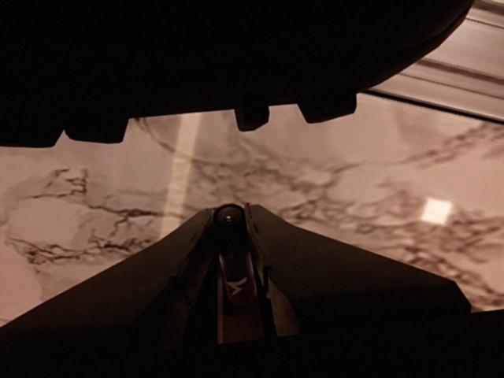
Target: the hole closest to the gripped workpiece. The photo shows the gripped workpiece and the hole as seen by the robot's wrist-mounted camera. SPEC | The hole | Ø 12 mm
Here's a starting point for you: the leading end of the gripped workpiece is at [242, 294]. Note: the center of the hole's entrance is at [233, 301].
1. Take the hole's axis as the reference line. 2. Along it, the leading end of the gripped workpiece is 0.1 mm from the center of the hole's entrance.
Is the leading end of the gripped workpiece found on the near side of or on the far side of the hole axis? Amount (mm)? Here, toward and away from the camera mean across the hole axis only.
1.6 mm to the far side

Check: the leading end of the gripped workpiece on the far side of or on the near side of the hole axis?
far side

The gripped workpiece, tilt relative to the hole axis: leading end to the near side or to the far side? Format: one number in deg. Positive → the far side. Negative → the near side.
1

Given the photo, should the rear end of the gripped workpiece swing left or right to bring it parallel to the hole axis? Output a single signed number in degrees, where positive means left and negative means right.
1
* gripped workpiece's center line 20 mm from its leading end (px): [237, 262]
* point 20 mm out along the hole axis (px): [226, 268]
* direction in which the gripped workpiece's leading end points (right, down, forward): [0.07, 0.71, 0.70]
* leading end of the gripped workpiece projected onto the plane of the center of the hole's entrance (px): [242, 294]
